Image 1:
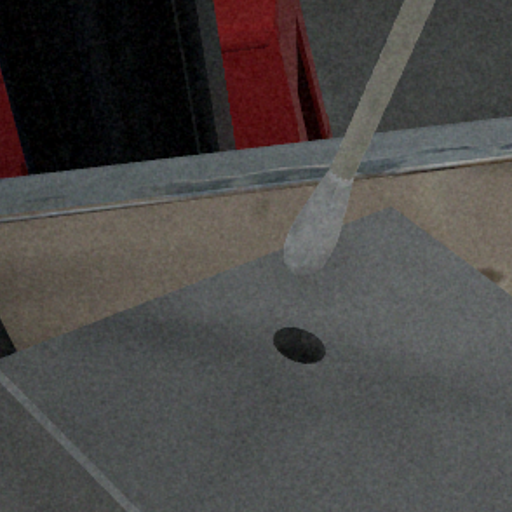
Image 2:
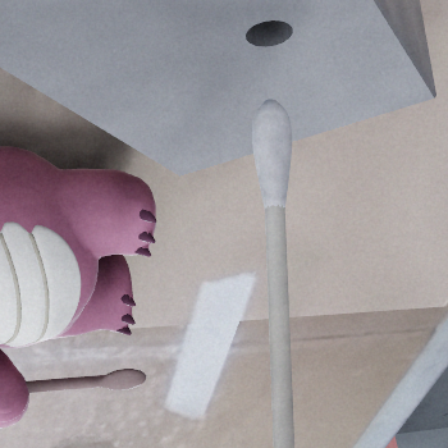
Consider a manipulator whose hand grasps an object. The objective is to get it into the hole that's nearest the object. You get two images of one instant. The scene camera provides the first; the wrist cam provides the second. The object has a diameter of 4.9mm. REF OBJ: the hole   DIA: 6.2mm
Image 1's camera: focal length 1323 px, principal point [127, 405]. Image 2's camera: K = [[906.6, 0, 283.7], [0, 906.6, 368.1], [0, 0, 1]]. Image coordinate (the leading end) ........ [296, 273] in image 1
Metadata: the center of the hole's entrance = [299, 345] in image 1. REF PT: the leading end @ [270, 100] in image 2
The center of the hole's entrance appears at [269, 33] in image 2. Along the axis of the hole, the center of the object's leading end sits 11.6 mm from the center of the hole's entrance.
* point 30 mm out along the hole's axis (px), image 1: [389, 117]
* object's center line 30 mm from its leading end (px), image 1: [405, 32]
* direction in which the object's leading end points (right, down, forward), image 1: [-0.23, 0.64, 0.73]
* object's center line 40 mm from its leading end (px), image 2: [283, 424]
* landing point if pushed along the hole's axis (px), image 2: [258, 14]
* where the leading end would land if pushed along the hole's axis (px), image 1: [265, 355]
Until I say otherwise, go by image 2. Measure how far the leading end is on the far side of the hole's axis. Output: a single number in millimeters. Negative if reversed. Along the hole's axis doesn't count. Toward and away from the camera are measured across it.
-4.9
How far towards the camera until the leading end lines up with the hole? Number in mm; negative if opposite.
-4.9
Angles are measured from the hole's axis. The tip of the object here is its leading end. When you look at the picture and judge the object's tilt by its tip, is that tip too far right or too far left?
The tip is too far right.
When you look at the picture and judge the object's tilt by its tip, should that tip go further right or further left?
The tip should go further left.
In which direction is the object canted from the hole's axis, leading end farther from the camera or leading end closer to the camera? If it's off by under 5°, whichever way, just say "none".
none
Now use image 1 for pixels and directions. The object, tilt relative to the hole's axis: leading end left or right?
left
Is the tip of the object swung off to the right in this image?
No.
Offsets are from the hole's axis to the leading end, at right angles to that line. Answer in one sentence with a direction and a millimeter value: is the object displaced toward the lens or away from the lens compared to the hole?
It is displaced 3.9 mm toward the lens.
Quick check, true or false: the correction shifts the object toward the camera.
False
